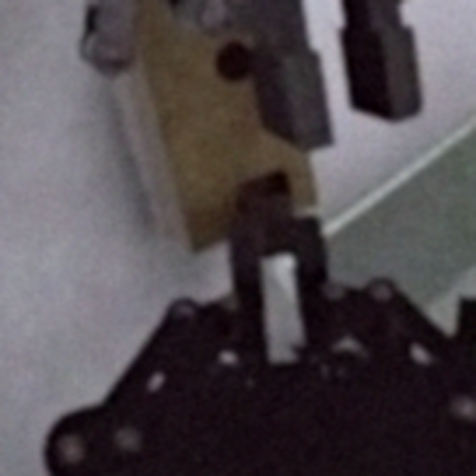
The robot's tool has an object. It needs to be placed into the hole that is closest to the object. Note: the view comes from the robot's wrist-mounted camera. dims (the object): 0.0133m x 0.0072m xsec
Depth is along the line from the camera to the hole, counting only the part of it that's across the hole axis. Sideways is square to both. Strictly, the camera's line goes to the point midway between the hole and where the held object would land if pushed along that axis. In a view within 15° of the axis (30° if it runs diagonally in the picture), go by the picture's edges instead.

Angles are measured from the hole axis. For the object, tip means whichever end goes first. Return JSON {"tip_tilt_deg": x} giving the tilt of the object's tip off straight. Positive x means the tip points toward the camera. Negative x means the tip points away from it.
{"tip_tilt_deg": -16}

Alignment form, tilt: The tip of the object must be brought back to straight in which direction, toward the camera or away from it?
The tip must be brought back 16° toward the camera.

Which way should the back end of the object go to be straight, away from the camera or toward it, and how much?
Away from the camera, 16 degrees.

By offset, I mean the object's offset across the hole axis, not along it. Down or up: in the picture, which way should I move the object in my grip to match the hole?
up

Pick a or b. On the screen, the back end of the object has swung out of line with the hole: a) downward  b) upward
a

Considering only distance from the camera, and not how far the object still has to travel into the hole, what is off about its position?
It is too close to the camera
